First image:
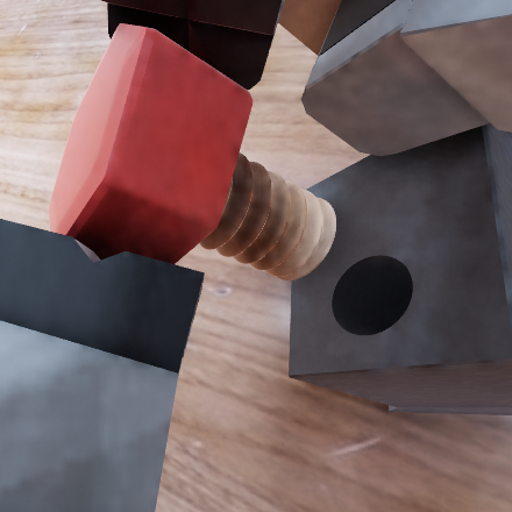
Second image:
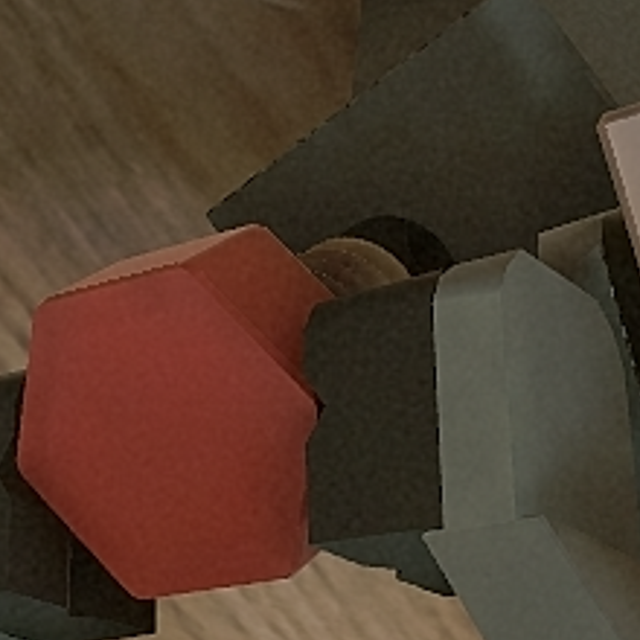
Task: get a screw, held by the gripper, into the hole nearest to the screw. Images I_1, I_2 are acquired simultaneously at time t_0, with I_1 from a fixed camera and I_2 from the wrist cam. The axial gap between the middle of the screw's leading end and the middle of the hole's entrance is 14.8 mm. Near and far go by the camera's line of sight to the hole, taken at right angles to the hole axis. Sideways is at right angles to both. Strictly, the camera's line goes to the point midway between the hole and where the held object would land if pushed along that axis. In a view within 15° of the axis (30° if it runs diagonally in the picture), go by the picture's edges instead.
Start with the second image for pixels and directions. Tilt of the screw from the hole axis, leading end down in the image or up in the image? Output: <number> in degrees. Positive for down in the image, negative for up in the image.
0
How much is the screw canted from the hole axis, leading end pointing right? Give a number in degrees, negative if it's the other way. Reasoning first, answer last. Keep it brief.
Leading end at (357, 305)
30 mm back along its center line: (183, 422)
If it were straight, that would be at (193, 425)
The difference has a component of 10.5 px left
At about 13.09 px/mm, that's 10.5 / 13.09 = 0.8 mm
Its back end leans asin(0.8 / 30) = 2° that way, so its leading end points right
Answer: +2
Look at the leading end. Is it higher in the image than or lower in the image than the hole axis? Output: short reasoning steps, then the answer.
Leading end at (357, 305), hole at (392, 286)
Gap along the axis ≈ 14.8 mm
Pushed straight in, it lands at (420, 259)
Its miss has a component of 30.6 px up in the image
Scale that way ≈ 10.61 px/mm
Offset = 30.6 / 10.61 = 2.9 mm
Answer: higher
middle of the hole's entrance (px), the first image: (368, 295)
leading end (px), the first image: (303, 241)
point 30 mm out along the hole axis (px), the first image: (223, 224)
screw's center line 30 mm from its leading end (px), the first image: (115, 152)
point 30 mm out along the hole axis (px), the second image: (250, 390)
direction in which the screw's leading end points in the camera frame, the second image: [0.52, -0.23, 0.82]
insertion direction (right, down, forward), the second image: [0.50, -0.23, 0.84]
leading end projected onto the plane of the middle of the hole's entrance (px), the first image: (365, 273)
